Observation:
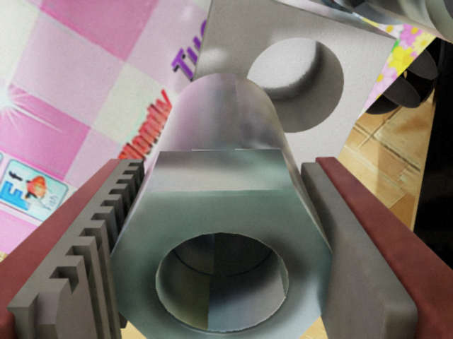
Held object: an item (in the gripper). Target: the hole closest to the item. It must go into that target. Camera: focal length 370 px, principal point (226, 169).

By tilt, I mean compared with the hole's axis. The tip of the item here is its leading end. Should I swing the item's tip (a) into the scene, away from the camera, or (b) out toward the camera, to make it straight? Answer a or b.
b

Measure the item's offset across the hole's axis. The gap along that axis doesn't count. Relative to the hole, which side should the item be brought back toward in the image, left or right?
Right

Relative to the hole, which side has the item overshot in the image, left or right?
Left
